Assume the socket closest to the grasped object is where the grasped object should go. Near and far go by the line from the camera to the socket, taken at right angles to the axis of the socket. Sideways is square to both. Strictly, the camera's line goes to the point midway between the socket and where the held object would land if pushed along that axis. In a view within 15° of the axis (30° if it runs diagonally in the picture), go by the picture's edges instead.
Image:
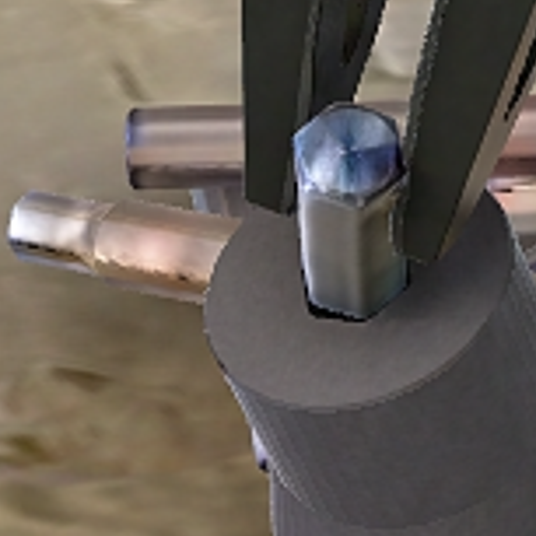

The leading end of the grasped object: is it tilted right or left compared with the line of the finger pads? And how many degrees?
1 degree left
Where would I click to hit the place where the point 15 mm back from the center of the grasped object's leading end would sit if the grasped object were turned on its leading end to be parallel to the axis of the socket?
(309, 177)
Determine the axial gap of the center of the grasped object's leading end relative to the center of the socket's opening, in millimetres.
1.9
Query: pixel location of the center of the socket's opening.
(356, 277)
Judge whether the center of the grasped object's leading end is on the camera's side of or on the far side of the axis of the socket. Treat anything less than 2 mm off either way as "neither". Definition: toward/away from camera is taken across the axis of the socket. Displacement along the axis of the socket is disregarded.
neither
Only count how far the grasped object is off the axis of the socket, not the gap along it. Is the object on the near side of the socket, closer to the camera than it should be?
Yes
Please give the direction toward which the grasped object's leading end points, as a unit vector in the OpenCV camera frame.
[-0.05, 0.38, 0.92]
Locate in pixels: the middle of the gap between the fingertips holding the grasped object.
(354, 218)
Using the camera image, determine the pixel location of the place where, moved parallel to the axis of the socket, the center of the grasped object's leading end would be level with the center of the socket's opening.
(360, 282)
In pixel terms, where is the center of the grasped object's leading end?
(354, 271)
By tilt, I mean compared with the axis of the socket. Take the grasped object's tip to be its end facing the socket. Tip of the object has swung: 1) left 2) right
1
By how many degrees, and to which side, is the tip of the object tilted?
9° to the left
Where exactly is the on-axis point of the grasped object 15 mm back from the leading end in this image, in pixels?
(352, 212)
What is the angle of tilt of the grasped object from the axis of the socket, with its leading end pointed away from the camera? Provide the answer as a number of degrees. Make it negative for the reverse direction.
22
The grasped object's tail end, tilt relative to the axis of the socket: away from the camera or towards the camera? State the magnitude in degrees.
22 degrees towards
